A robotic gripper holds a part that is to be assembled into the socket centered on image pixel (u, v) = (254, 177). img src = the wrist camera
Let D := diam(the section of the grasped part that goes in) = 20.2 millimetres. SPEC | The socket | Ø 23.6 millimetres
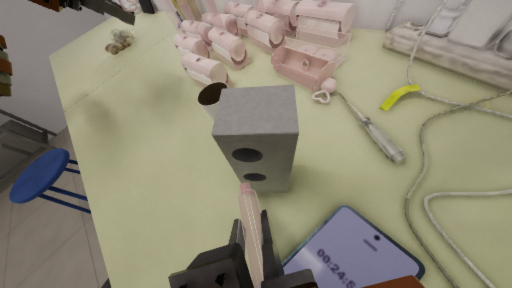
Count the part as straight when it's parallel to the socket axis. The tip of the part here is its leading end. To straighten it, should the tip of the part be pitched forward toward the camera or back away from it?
The tip should be pitched forward toward the camera.
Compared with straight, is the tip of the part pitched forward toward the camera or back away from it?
The tip is pitched back away from the camera.
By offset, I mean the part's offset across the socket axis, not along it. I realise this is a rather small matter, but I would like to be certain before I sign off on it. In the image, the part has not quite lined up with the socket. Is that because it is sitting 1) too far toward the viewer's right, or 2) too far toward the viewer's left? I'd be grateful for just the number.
2
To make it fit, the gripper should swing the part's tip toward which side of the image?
Right
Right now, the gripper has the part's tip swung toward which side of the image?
Left
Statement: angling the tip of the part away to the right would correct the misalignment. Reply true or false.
true
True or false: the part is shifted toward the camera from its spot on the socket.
False
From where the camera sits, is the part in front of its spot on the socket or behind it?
behind
